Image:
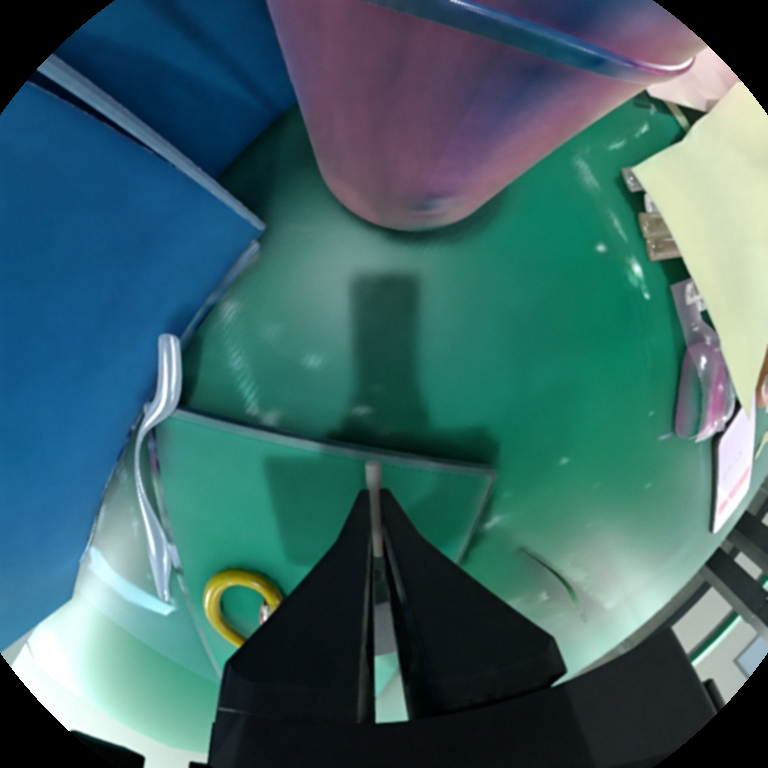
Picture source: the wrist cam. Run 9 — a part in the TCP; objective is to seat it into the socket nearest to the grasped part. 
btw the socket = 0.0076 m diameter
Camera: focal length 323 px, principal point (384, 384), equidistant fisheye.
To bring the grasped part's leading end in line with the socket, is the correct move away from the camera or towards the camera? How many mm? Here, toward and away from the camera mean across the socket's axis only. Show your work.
Leading end at (377, 553), socket at (373, 575)
Gap along the axis ≈ 10.2 mm
Pushed straight in, it lands at (378, 570)
Its miss has a component of 4.7 px away from the camera
Scale that way ≈ 1.86 px/mm
Offset = 4.7 / 1.86 = 2.5 mm
Answer: Towards, 2.5 mm
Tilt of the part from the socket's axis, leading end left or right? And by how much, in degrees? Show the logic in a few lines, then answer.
Leading end at (377, 553)
30 mm back along its center line: (373, 483)
If it were straight, that would be at (376, 487)
The difference has a component of 2.0 px left
At about 3.11 px/mm, that's 2.0 / 3.11 = 0.6 mm
Its rear end leans asin(0.6 / 30) = 1° that way, so its leading end points right
Answer: Right, 1 deg
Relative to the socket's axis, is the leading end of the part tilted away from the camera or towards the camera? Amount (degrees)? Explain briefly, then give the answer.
If it were straight, the part would be seen about 45° from end-on
It's seen about 49° from end-on
Its rear end leans 49 - 45 = 4° away from the camera, so its leading end points towards the camera
Answer: Towards, 4 deg
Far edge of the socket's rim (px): (372, 568)
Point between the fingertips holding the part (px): (374, 501)
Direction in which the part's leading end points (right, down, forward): [0.03, 0.98, 0.19]
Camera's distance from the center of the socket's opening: 13.0 cm
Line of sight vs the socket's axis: 41 deg
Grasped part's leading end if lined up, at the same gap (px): (372, 558)
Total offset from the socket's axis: 3.3 mm
